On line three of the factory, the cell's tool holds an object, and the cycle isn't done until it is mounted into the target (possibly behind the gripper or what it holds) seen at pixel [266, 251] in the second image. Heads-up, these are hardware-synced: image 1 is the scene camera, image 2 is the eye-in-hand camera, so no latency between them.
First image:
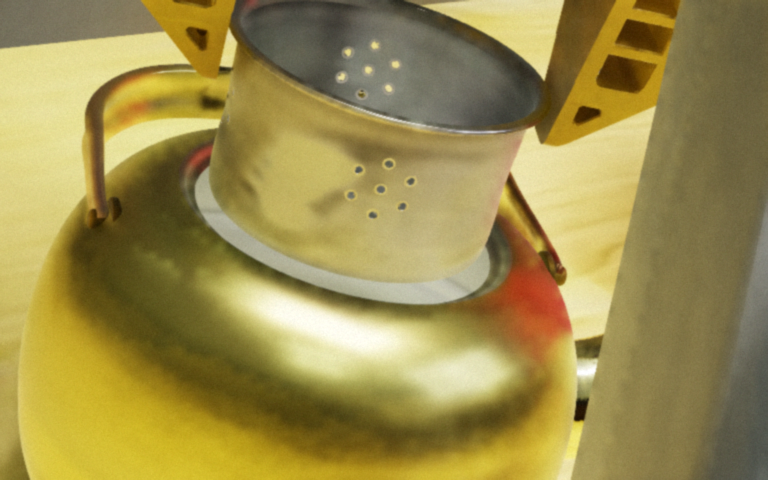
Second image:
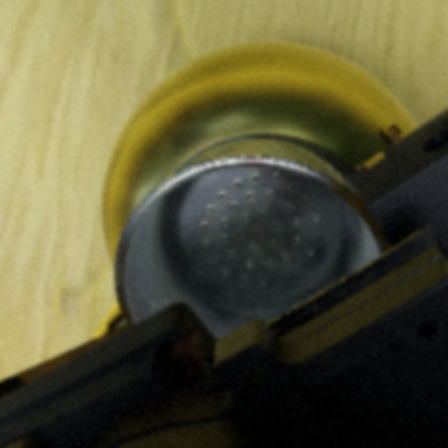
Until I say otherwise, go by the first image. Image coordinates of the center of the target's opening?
(348,214)

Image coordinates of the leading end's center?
(342,220)

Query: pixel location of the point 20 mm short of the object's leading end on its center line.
(365,143)

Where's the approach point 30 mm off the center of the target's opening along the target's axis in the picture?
(382,99)

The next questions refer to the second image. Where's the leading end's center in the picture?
(259,232)

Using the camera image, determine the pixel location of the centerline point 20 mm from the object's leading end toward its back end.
(256,256)

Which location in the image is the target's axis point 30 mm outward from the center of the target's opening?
(263,291)

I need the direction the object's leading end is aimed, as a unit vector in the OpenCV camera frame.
[0.03, -0.14, 0.99]

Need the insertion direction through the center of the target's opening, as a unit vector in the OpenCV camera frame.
[0.04, -0.14, 0.99]

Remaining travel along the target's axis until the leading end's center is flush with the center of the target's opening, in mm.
1.7 mm

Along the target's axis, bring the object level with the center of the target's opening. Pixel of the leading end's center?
(259,231)

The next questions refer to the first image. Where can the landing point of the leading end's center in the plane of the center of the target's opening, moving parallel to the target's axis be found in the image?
(340,227)

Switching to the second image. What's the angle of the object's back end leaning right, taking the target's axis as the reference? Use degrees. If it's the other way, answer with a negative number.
0

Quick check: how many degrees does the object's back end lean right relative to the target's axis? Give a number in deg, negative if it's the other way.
0

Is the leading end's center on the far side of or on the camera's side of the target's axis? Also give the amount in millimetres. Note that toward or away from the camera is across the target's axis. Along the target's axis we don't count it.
7.1 mm to the camera's side

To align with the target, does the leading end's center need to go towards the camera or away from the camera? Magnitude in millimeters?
7.1 mm away

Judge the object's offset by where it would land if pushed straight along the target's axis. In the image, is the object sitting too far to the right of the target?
No

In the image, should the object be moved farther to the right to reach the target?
Yes

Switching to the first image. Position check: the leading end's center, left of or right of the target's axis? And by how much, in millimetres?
0.8 mm left
